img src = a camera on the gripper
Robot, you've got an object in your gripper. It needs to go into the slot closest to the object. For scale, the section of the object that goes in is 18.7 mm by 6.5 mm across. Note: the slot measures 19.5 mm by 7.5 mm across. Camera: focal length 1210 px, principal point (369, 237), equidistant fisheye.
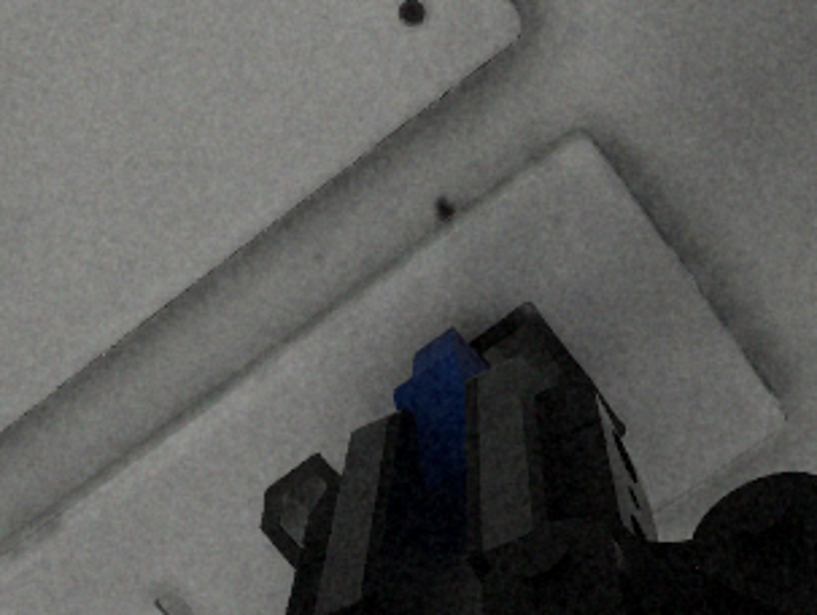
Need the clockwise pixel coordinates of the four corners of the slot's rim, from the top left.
(480, 354), (526, 322), (608, 429), (563, 459)

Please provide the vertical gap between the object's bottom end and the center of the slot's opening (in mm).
3 mm

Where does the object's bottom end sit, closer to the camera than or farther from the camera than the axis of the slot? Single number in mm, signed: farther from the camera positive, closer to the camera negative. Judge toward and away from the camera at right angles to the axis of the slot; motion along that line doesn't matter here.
-3

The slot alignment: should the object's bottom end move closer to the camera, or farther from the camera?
Farther

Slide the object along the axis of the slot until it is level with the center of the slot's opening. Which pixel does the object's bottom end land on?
(476, 380)

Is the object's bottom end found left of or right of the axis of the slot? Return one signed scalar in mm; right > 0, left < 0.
-9

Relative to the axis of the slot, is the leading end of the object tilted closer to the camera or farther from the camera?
Closer

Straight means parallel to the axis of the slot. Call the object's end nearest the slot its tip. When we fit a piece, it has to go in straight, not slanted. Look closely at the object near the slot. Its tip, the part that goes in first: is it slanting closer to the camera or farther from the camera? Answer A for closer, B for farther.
A

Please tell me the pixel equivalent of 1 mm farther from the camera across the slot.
6.8

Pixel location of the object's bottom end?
(476, 389)

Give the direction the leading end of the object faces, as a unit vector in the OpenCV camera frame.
[0.07, -0.38, 0.92]

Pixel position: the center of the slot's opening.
(545, 392)

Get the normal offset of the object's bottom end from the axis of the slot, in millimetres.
9 mm
